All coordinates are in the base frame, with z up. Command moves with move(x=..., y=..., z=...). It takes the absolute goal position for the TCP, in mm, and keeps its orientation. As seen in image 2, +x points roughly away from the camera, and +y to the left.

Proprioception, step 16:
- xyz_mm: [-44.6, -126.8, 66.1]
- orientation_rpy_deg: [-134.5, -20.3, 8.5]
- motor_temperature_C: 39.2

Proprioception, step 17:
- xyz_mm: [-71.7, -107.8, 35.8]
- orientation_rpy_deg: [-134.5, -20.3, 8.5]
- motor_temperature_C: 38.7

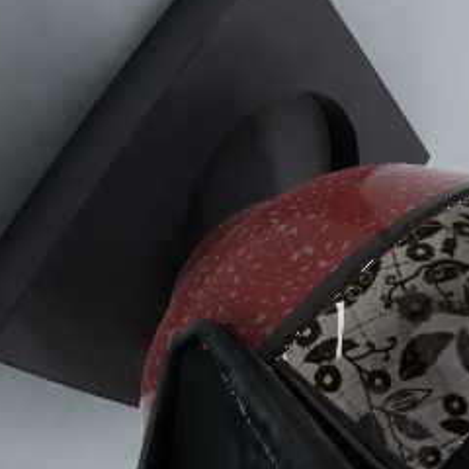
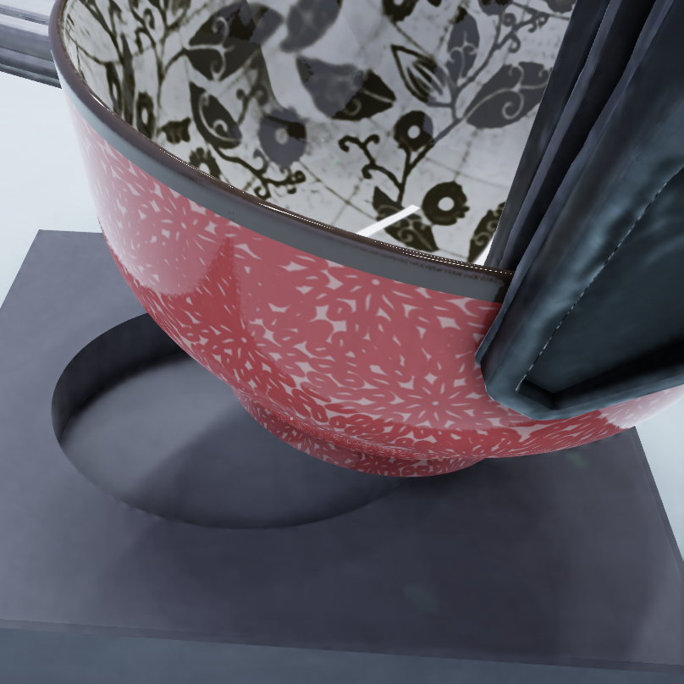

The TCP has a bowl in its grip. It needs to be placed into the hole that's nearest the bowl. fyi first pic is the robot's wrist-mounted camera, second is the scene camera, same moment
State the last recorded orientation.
[-134.5, -20.3, 8.5]
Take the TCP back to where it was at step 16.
move(x=-44.6, y=-126.8, z=66.1)
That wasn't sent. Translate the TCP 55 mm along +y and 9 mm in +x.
move(x=-62.7, y=-52.8, z=35.8)
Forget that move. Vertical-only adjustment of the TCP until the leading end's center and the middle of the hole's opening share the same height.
move(x=-71.7, y=-107.8, z=25.2)
